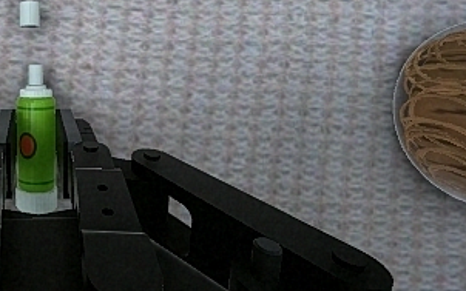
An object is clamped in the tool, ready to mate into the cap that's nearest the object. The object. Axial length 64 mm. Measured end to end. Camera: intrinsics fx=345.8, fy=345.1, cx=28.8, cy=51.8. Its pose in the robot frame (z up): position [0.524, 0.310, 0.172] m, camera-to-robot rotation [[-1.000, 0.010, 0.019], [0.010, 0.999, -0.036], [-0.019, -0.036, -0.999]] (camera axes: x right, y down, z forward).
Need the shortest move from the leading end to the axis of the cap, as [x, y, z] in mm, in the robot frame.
[2.6, 0.0, -1.6]
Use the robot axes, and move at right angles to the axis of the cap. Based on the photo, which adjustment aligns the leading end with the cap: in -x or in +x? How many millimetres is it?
2.6 mm +x
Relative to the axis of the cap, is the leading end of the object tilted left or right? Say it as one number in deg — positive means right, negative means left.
0
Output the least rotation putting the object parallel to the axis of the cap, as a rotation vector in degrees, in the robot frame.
[0, 0, 0]
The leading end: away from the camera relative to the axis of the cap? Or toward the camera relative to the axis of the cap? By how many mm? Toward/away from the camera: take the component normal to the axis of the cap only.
Hard to tell from this view: probably between 10.0 mm toward and 16.0 mm away. I'd look again from closer, or from another side.
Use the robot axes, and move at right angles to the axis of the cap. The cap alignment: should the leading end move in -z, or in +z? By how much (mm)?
Can't tell exactly from this view: somewhere between 13.0 mm -z and 14.0 mm +z. A closer look or another angle would help.
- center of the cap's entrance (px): (29, 26)
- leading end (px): (35, 65)
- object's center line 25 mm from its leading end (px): (36, 119)
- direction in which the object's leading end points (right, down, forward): [-0.01, -1.00, 0.04]
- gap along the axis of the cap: 18.1 mm
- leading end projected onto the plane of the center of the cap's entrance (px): (35, 25)
